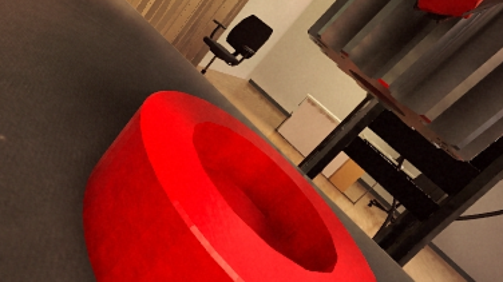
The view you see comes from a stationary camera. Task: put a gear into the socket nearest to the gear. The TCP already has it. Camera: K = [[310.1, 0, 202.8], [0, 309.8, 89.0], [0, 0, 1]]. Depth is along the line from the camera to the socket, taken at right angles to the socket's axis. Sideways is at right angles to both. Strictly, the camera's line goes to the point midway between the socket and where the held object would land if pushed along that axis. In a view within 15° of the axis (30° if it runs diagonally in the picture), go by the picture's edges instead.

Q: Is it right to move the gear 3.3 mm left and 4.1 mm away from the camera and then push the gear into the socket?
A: No. That move goes the wrong way. Swing the gear's tail end 2 degrees left, pivoting on its leading end. Shift the gear 3.3 mm left and 4.1 mm towards the camera. Then guide it straight in.
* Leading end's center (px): (375, 92)
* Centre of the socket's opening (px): (263, 184)
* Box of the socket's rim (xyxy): [192, 122, 337, 272]
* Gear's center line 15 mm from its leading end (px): (429, 43)
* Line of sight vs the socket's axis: 71 degrees
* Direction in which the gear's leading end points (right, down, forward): [-0.64, 0.72, 0.26]
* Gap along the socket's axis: 34.2 mm
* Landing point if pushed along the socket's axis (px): (277, 190)
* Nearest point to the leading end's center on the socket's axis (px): (364, 81)
